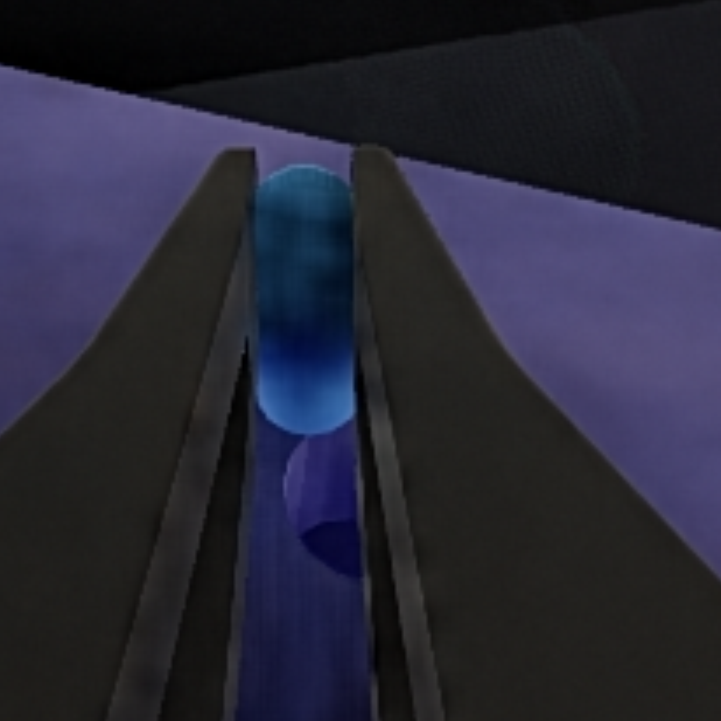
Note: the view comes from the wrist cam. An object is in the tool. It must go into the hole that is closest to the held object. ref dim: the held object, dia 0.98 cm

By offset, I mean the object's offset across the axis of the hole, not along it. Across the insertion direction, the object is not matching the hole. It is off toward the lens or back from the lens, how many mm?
Back from the lens, 6 mm.
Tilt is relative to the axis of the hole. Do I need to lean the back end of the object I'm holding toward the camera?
No.
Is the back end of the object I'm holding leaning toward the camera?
Yes.
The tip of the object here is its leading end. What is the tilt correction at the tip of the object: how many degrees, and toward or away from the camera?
2° toward the camera
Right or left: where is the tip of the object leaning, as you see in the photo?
right
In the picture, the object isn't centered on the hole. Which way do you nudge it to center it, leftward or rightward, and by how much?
Rightward, 7 mm
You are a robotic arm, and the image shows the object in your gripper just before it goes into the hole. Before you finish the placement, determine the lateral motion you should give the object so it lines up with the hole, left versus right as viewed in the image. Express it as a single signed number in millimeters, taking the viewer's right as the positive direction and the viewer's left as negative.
+7 mm
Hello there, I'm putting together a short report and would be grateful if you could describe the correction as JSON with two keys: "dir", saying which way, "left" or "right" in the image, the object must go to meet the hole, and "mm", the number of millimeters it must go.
{"dir": "right", "mm": 7}
